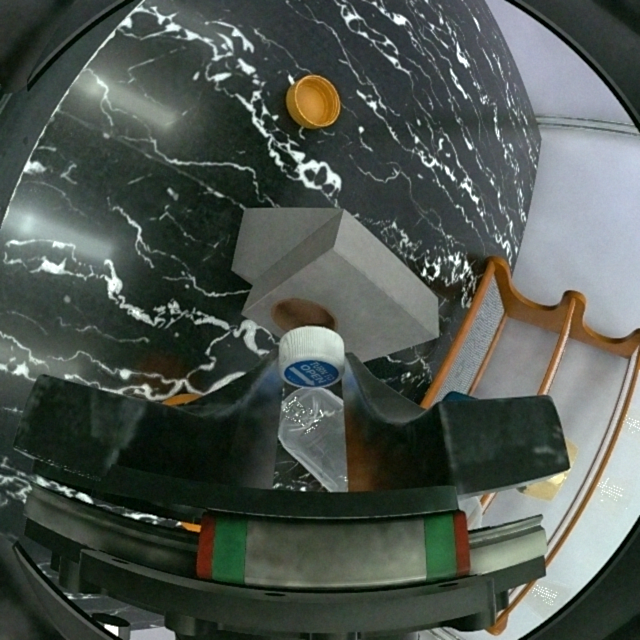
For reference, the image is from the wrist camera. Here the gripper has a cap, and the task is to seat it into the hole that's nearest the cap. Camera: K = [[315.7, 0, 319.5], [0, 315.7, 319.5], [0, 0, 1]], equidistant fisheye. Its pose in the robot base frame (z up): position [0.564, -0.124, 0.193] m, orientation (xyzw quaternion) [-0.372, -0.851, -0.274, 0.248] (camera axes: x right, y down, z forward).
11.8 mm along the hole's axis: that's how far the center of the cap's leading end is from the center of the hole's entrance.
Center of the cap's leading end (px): (311, 345)
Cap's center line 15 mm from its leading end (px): (311, 373)
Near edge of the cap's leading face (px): (316, 325)
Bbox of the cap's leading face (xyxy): [279, 325, 343, 362]
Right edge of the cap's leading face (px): (342, 348)
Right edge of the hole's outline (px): (334, 328)
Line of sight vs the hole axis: 57°
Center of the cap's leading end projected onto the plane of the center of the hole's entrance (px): (316, 325)
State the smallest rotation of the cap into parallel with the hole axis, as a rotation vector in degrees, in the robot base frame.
[1, 13, -2]
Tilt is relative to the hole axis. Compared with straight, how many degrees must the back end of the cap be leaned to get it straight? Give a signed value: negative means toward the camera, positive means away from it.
+7°
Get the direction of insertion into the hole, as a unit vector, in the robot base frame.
[-0.86, 0.00, -0.51]
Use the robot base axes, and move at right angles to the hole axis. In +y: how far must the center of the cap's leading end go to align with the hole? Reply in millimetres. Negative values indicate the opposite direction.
-5
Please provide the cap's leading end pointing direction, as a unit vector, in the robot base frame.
[-0.73, -0.03, -0.69]
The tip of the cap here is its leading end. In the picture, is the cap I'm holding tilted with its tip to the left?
Yes
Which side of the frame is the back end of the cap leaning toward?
Right
